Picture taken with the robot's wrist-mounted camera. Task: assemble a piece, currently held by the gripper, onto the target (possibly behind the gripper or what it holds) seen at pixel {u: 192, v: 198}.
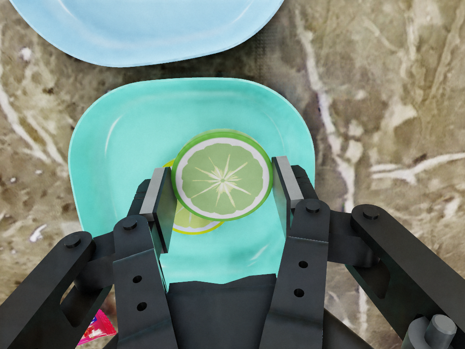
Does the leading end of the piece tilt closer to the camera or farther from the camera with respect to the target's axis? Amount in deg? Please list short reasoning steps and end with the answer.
Leading end at [222, 172]
10 mm back along its center line: [222, 182]
If it were straight, that would be at [222, 180]
The difference has a component of 2.7 px farther from the camera
At about 1.92 px/mm, that's 2.7 / 1.92 = 1.4 mm
Its back end leans asin(1.4 / 10) = 8° that way, so its leading end points closer to the camera
Answer: Closer, 8°

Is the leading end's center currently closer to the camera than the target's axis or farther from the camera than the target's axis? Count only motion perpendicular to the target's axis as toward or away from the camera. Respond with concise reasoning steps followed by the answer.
Leading end at [222, 172], target at [192, 198]
Gap along the axis ≈ 20.8 mm
Pushed straight on, it lands at [221, 159]
Its miss has a component of 40.3 px closer to the camera
Scale that way ≈ 1.58 px/mm
Offset = 40.3 / 1.58 = 25.5 mm
Answer: Closer

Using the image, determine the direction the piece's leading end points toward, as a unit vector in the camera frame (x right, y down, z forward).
[-0.05, -0.49, 0.87]

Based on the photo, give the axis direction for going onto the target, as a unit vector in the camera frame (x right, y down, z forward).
[-0.06, -0.36, 0.93]

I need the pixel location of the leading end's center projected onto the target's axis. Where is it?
[189, 215]
